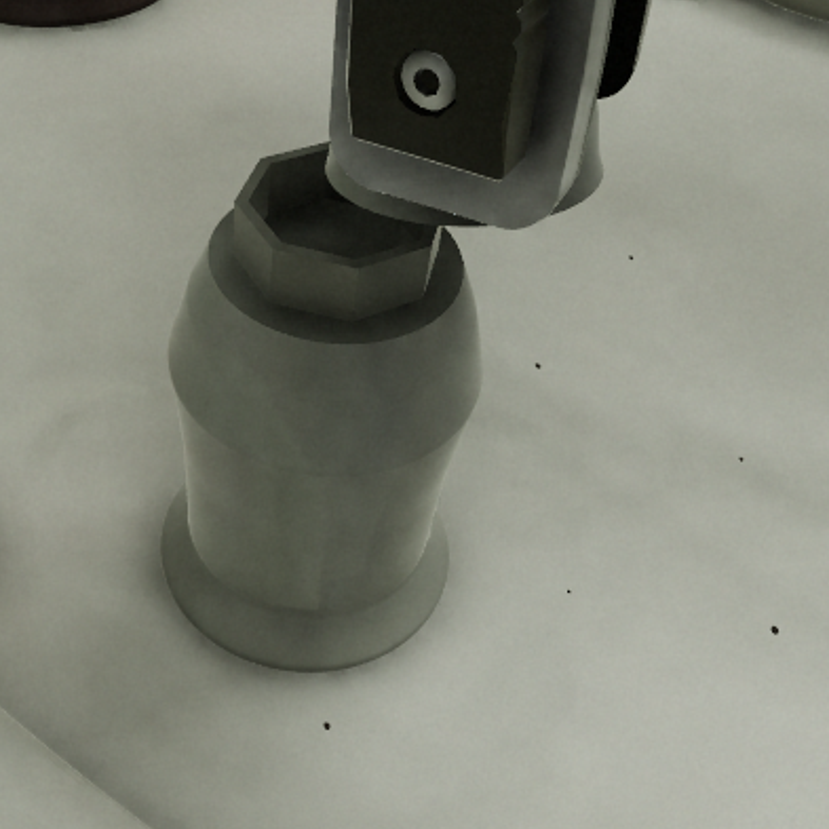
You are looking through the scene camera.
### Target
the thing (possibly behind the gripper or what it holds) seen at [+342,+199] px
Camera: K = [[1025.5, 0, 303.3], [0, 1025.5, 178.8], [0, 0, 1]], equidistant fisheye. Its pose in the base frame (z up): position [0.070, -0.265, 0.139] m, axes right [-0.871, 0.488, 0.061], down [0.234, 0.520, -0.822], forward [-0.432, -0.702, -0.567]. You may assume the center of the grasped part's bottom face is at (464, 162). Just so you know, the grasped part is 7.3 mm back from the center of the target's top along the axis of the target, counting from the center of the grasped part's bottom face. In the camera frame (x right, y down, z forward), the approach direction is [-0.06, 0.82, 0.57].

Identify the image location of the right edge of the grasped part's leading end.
(602, 164)
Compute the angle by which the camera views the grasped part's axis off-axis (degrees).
66 degrees
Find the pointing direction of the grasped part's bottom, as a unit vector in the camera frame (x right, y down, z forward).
[0.05, 0.91, 0.42]
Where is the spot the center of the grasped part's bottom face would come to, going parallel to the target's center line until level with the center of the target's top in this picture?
(454, 216)
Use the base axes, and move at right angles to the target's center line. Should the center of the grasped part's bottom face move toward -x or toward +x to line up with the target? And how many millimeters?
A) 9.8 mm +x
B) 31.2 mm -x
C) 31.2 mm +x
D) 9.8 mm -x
A
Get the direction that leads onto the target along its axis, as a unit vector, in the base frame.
[0.00, 0.00, -1.00]
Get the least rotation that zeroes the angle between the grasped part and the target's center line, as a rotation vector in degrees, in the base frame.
[-12, -1, 0]
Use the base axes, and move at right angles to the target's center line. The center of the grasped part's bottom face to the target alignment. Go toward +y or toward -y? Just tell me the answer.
-y
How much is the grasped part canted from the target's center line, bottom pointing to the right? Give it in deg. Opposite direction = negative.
8
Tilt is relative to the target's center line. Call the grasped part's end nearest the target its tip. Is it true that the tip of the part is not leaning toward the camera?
No
